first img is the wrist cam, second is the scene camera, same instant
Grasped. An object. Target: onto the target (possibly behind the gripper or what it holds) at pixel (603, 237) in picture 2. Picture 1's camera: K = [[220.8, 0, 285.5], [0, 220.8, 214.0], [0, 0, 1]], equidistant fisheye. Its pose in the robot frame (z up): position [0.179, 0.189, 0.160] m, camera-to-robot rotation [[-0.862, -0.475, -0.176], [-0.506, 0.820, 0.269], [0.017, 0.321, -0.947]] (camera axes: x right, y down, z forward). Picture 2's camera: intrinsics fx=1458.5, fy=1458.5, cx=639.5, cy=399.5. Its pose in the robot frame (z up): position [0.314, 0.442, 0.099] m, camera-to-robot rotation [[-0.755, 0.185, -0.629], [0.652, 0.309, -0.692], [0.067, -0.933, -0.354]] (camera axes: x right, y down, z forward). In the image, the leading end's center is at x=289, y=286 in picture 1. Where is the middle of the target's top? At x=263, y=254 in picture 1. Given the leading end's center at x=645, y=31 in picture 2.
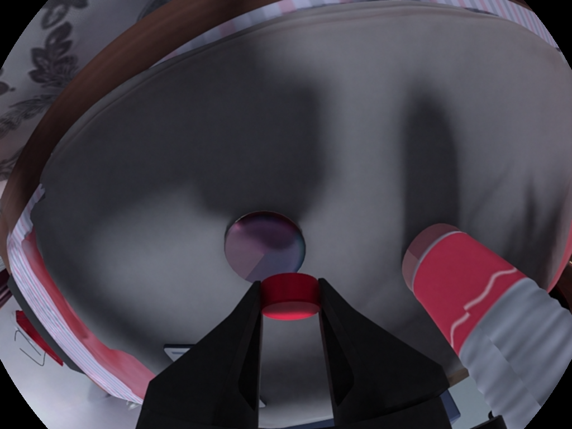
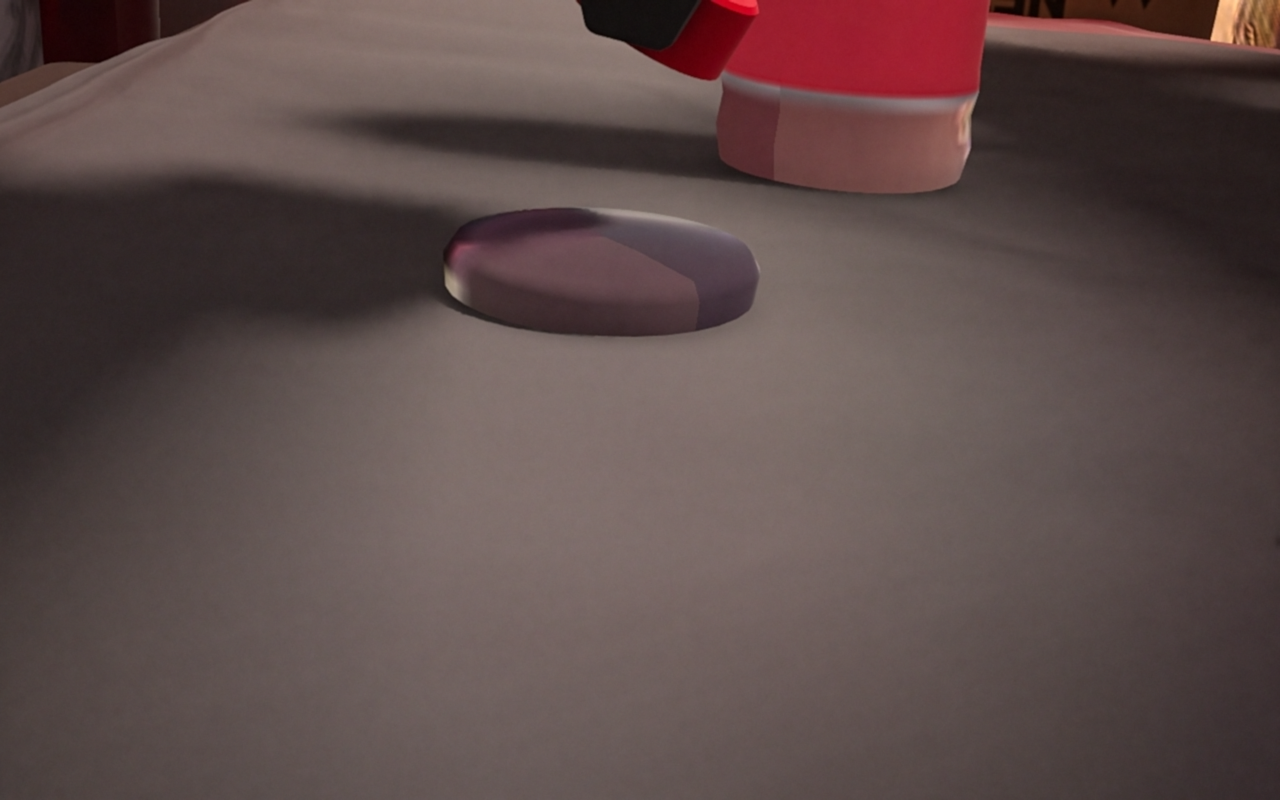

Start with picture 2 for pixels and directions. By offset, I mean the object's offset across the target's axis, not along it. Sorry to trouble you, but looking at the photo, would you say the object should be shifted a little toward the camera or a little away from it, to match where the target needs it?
toward
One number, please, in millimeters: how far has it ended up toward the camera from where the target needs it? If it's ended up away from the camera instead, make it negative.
-14.8 mm
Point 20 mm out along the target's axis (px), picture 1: x=261, y=271
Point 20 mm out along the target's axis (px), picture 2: x=609, y=121
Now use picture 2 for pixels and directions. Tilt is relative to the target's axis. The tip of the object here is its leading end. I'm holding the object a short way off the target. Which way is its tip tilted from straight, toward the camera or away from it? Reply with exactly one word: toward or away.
away
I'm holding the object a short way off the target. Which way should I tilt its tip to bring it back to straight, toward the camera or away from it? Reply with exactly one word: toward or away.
toward
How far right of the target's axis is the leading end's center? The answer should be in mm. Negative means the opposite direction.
5.2
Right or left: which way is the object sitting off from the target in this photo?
right
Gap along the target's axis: 33.4 mm
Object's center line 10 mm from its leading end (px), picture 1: x=290, y=304
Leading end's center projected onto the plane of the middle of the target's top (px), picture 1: x=288, y=255
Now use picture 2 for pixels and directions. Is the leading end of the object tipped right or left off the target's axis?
Left
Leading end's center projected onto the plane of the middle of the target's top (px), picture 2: x=633, y=218
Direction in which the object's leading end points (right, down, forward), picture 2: [-0.50, 0.75, 0.43]
